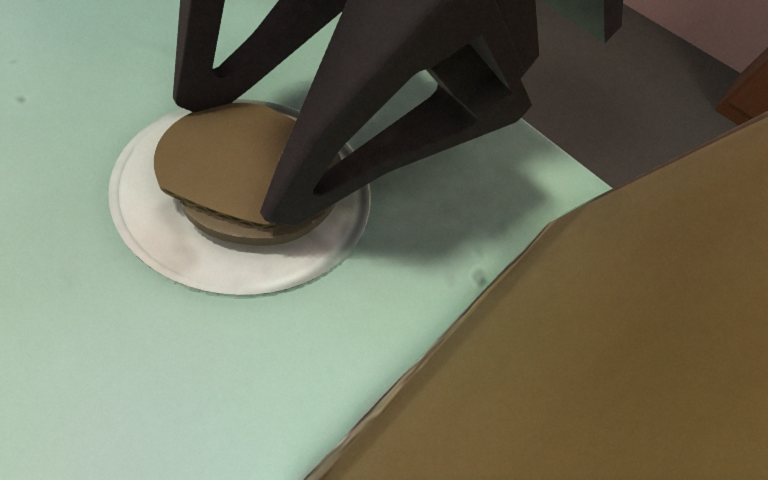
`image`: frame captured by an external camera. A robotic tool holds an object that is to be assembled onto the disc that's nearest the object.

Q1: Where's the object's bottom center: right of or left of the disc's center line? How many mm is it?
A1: 4.6 mm left
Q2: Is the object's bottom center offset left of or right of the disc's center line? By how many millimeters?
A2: 4.6 mm left
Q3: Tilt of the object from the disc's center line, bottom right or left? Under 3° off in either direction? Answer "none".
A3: none
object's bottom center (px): (245, 164)
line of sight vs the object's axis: 42°
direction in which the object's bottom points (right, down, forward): [-0.22, 0.54, 0.81]
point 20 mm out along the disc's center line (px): (258, 120)
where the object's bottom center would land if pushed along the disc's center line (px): (246, 167)
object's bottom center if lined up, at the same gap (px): (260, 164)
